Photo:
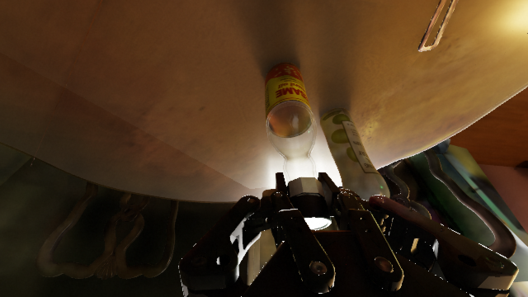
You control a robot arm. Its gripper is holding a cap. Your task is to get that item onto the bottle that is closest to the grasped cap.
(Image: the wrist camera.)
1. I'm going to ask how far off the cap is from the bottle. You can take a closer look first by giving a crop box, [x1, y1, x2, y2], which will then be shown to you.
[260, 150, 360, 250]
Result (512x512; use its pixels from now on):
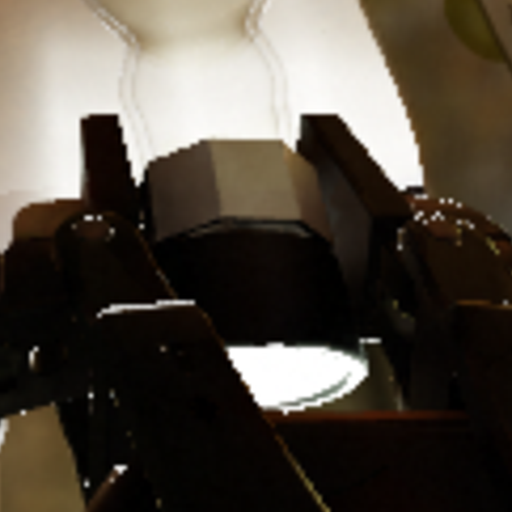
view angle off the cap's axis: 68°
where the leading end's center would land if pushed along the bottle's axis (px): (226, 271)
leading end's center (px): (227, 274)
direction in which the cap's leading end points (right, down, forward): [-0.02, -0.76, 0.65]
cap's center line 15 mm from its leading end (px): (243, 370)

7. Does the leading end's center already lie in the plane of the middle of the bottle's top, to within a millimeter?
yes
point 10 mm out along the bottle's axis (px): (248, 322)
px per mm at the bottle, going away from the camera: 2.7
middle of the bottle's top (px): (236, 259)
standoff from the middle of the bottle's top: 0.6 mm

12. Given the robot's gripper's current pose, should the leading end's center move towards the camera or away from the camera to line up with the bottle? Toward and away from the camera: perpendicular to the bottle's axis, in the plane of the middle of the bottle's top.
towards

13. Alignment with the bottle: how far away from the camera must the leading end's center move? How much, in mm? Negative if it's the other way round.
-3.7
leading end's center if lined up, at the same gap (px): (237, 263)
